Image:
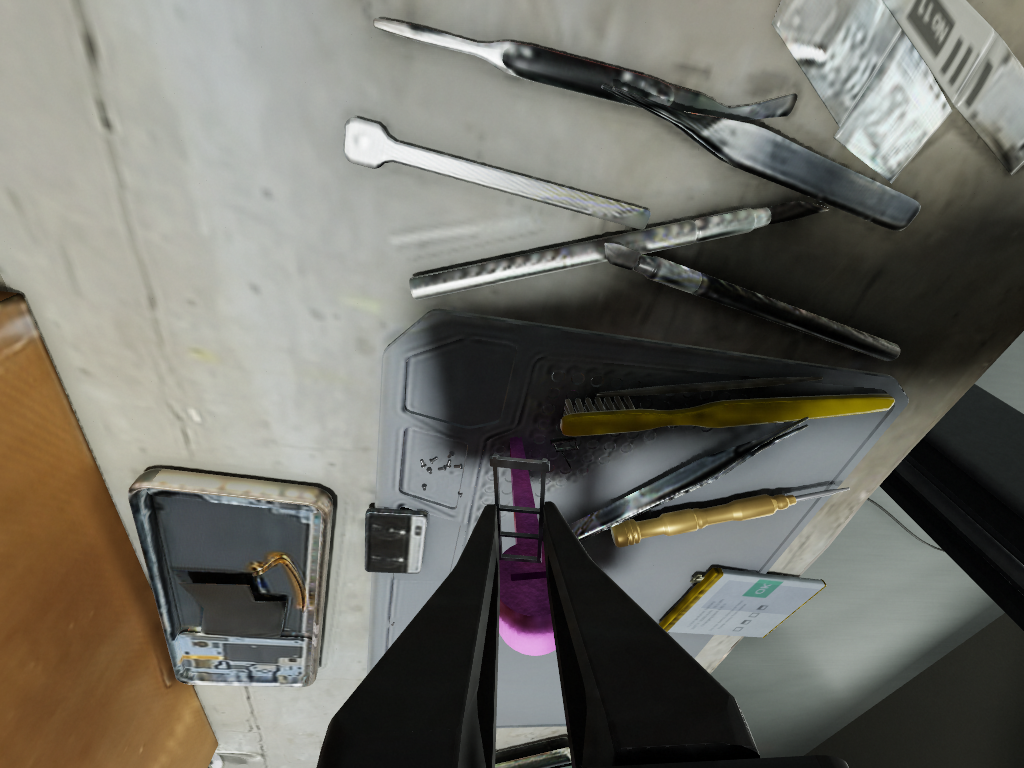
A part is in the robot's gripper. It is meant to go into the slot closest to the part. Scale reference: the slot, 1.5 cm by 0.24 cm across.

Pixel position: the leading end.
(519,561)

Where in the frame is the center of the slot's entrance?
(534,575)

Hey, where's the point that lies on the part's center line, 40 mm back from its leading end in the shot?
(518,463)

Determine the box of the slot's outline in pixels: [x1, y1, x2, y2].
[510, 570, 558, 581]

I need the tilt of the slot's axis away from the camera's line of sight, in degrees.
32°

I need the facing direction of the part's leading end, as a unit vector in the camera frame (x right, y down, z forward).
[0.01, 0.87, 0.50]

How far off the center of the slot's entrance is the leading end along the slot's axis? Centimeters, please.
0.3 cm

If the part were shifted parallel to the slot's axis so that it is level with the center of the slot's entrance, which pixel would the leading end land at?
(519,565)

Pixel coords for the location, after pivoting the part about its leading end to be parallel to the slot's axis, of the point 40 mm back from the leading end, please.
(517,472)

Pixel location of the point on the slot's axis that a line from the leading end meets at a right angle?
(534,570)

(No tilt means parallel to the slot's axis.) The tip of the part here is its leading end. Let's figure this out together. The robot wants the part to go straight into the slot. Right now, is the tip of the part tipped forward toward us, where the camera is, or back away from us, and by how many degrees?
Forward toward us, 5 degrees.

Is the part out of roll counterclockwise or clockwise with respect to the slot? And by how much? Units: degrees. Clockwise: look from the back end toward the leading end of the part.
Clockwise, 14°

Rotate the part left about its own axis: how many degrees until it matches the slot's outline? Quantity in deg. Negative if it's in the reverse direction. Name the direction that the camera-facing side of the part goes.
-14

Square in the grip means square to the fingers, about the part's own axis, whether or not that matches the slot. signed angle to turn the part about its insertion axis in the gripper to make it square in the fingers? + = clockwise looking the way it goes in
-11°

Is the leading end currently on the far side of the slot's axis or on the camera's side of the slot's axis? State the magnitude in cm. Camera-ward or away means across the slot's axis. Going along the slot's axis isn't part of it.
Far side, 0.3 cm

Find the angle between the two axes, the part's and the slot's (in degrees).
5°
